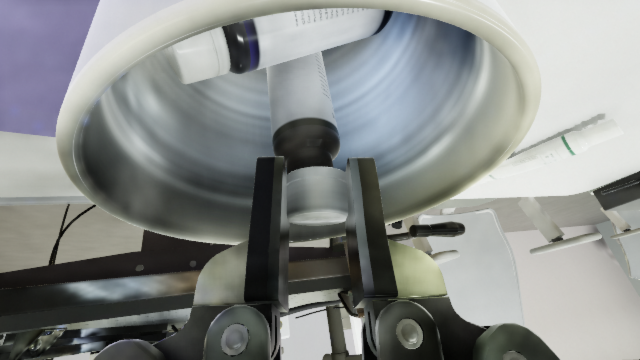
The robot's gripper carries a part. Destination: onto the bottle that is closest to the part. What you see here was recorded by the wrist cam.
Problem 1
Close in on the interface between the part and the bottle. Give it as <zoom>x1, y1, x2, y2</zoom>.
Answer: <zoom>260, 150, 370, 260</zoom>
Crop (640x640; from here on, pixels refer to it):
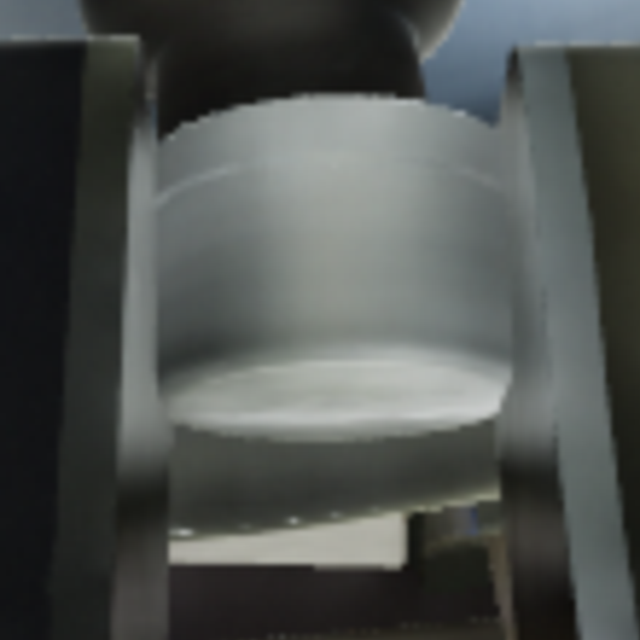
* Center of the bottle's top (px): [295, 134]
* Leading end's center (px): [331, 169]
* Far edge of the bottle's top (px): [305, 193]
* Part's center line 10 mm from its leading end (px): [336, 340]
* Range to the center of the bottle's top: 9.3 cm
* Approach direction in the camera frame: [-0.14, -0.88, 0.44]
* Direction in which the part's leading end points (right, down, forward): [-0.03, -0.93, 0.36]
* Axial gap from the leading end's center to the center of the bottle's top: 3.5 mm
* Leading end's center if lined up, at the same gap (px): [303, 187]
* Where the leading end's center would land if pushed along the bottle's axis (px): [323, 116]

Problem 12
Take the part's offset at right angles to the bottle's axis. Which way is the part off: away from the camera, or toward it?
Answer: toward

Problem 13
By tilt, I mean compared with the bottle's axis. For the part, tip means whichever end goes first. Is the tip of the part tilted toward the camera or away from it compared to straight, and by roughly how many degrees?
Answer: Toward the camera, 5°

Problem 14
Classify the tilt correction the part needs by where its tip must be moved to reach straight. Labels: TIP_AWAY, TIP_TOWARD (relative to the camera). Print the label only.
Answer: TIP_AWAY

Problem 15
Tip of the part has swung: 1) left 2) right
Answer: 2

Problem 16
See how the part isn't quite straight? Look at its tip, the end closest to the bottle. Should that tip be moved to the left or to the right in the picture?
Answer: Left
